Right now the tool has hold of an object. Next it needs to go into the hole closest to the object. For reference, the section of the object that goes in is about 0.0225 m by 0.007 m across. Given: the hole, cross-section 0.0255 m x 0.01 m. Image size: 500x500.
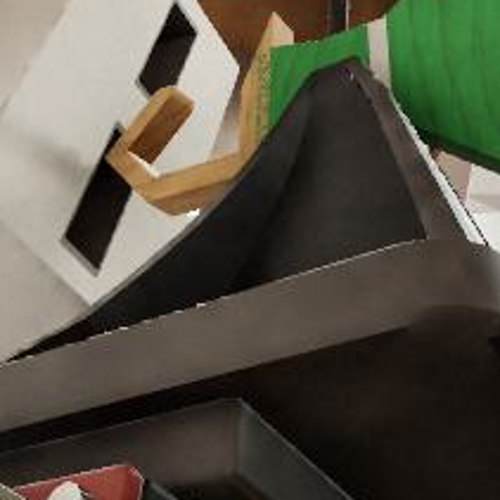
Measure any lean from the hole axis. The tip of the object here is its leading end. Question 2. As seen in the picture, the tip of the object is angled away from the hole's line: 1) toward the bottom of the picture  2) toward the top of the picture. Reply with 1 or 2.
1
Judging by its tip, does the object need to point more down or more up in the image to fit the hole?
up
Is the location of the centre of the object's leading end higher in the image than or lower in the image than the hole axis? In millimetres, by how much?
5.1 mm higher
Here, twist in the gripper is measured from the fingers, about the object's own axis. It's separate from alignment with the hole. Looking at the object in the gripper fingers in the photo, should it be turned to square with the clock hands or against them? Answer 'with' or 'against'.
with
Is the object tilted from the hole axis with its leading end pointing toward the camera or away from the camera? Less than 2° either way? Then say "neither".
neither
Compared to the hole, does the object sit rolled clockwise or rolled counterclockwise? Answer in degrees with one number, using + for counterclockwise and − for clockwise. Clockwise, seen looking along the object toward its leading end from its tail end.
15
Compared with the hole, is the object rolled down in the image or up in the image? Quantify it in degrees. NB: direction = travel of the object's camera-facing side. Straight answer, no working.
15° down
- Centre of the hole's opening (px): (107, 195)
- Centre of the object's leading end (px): (117, 165)
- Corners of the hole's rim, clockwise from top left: (116, 126), (143, 160), (97, 270), (64, 237)
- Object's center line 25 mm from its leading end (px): (229, 129)
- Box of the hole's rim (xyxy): [64, 126, 143, 270]
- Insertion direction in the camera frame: [-0.87, 0.18, 0.46]
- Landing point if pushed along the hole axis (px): (103, 167)
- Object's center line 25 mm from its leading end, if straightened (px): (234, 145)
